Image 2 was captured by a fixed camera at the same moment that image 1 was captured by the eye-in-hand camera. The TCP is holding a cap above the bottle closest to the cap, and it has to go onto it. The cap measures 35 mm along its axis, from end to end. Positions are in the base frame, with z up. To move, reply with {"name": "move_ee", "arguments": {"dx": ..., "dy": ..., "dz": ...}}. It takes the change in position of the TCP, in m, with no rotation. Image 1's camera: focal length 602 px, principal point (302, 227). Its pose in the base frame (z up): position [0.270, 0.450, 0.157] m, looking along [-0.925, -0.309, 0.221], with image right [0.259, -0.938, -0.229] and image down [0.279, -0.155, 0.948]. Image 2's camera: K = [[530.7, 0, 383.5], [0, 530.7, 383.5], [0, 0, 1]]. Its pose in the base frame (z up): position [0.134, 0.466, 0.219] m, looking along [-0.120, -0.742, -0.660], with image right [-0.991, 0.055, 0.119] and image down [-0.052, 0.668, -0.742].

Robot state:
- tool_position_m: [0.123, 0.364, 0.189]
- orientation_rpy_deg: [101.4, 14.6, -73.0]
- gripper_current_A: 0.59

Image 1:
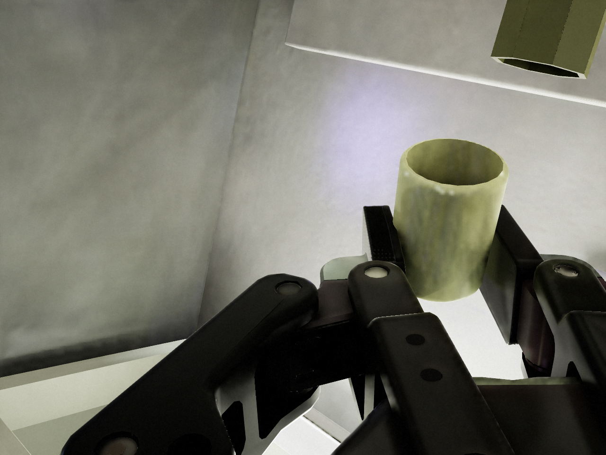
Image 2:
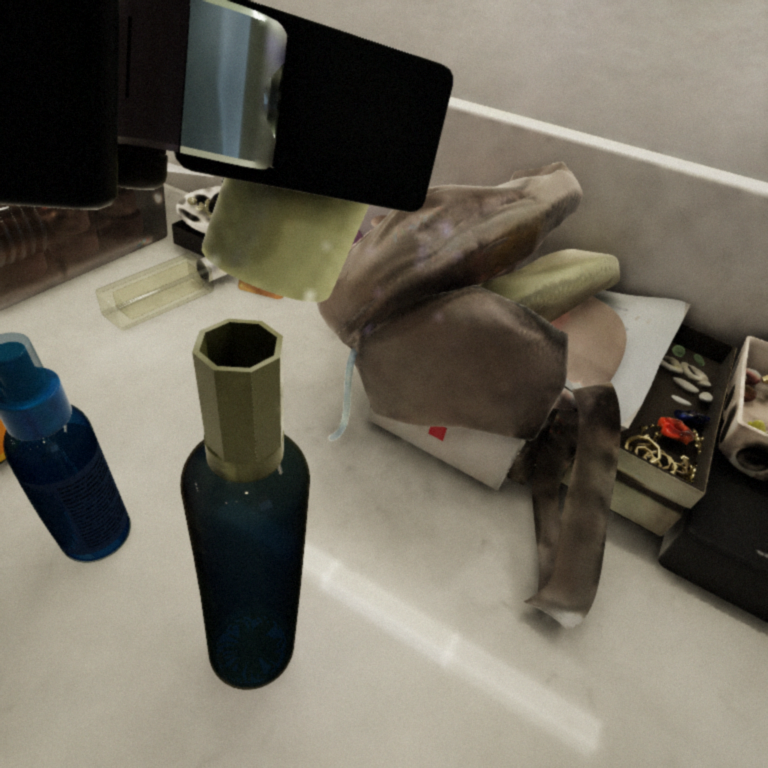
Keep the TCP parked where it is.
{"name": "move_ee", "arguments": {"dx": 0.000, "dy": 0.000, "dz": 0.000}}
